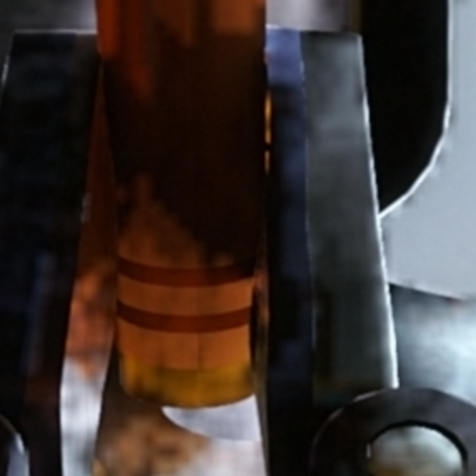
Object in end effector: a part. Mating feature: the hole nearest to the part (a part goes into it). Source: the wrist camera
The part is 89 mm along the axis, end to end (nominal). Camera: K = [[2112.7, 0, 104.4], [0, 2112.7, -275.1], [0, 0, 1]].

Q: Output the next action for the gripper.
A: Move the part 4 mm right. Then slide it straight in.
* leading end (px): (192, 385)
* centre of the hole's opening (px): (248, 400)
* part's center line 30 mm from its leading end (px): (183, 95)
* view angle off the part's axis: 40.3 degrees
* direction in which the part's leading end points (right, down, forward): [0.04, 0.84, 0.53]
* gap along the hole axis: 2 mm
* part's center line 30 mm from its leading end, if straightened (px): (183, 99)
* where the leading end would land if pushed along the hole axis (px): (193, 402)
